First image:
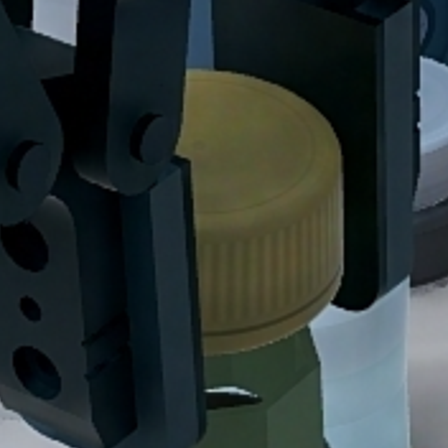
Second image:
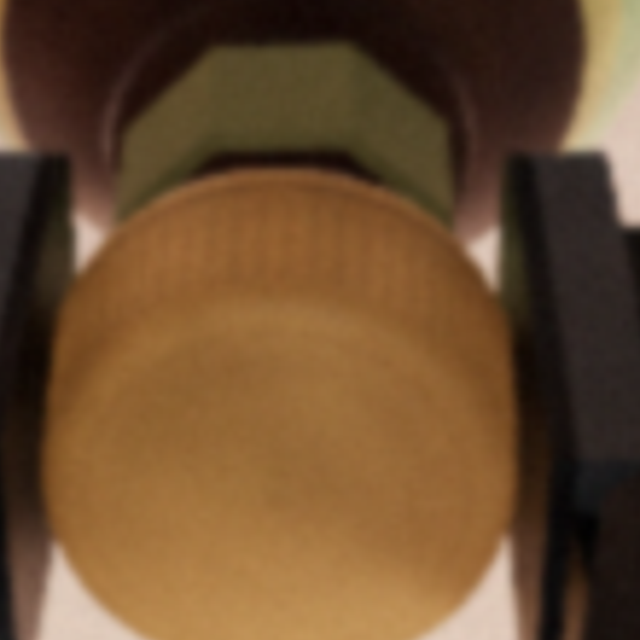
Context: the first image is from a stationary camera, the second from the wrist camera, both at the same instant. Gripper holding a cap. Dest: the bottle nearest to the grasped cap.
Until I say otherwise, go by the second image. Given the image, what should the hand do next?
Tilt the cap's tail end 5° away from the viewer, pivoting on its leading end. Then guide it straight on.
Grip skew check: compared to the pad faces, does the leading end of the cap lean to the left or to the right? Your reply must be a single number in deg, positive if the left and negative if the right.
0
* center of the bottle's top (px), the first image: (203, 352)
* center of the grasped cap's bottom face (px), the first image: (195, 269)
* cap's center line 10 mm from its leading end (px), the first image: (197, 194)
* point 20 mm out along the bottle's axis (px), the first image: (193, 198)
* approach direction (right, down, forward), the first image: [0.05, 0.81, 0.59]
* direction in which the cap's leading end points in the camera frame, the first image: [-0.02, 0.77, 0.63]
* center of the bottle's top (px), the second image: (283, 276)
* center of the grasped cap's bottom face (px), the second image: (280, 365)
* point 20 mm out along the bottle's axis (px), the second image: (278, 443)
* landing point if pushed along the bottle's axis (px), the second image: (283, 280)
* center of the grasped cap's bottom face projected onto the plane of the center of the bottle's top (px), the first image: (200, 351)
